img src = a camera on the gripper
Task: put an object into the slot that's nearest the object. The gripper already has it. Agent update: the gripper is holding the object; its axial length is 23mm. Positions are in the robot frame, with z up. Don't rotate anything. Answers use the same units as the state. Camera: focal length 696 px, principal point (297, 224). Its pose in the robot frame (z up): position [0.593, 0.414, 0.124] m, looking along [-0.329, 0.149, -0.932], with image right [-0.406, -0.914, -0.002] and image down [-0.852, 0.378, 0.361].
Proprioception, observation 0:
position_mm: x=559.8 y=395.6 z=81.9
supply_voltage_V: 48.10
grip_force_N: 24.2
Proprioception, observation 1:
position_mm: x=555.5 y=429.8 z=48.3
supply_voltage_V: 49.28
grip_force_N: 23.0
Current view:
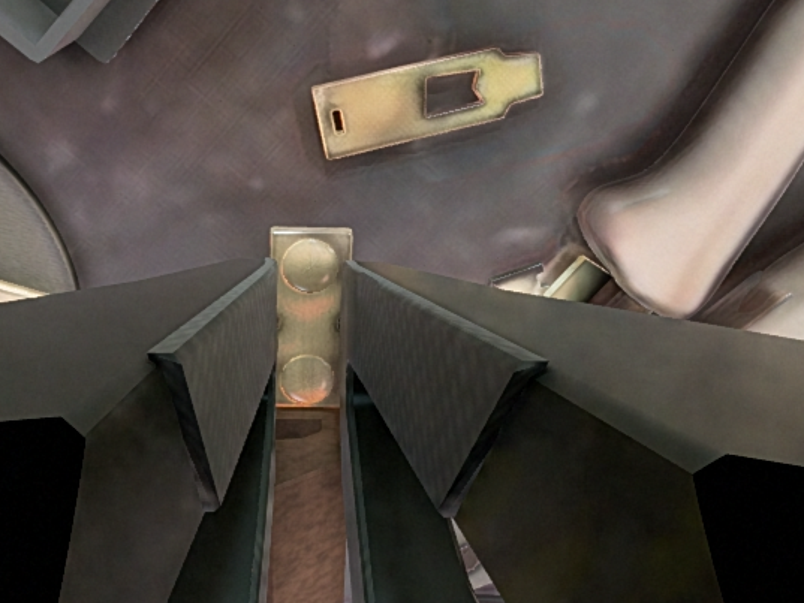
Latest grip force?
23.0 N

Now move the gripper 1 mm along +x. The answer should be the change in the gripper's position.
x=1.0 y=0.0 z=0.0

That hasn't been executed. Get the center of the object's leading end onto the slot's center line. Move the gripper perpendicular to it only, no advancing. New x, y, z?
x=557.1 y=433.2 z=51.7
